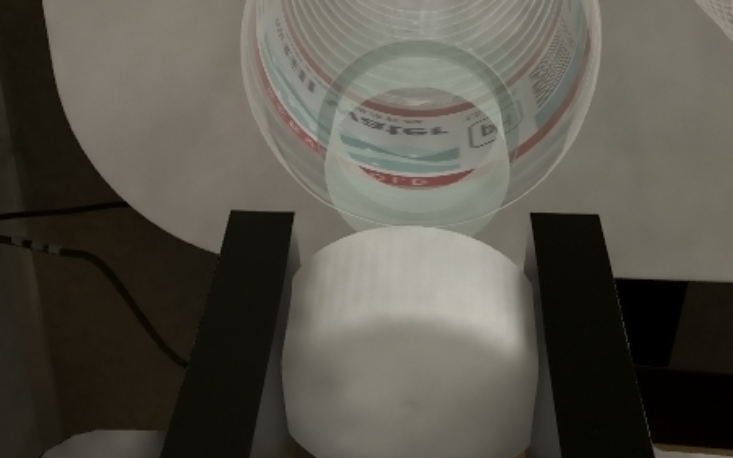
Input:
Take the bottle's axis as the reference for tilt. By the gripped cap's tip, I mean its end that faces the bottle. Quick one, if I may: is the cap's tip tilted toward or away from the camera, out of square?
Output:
Toward
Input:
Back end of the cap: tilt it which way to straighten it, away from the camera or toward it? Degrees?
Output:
Toward the camera, 11°
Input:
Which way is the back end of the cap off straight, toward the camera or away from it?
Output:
Away from the camera, by 11°.
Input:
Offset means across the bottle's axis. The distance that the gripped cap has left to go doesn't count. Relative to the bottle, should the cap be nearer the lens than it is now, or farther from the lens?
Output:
Nearer
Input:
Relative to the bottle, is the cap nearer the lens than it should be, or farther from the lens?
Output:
Farther
